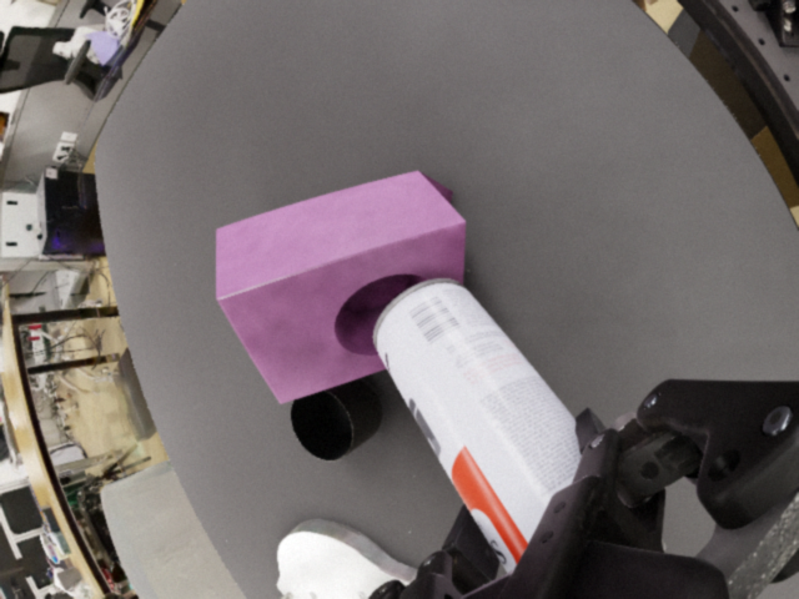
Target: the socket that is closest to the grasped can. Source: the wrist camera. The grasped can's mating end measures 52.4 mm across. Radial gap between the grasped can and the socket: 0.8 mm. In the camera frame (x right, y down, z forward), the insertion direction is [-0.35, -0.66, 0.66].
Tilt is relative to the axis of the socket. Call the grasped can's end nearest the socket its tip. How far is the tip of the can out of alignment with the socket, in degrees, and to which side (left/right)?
5 degrees, left
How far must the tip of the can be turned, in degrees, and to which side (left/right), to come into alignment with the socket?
5 degrees, right
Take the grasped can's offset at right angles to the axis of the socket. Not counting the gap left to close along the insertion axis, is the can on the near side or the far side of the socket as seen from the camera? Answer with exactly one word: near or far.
far
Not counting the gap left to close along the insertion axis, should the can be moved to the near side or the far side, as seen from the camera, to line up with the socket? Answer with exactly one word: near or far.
near
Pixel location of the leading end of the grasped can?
(422, 320)
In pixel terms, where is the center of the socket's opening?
(389, 318)
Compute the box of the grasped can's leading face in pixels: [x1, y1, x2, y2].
[372, 277, 467, 358]
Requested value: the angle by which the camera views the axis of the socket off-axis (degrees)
50°
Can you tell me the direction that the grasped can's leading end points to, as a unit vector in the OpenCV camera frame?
[-0.42, -0.63, 0.65]
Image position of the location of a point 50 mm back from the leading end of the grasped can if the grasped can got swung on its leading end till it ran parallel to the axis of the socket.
(469, 404)
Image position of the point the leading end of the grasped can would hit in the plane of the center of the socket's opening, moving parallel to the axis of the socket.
(417, 312)
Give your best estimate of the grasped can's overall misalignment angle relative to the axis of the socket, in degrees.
5°
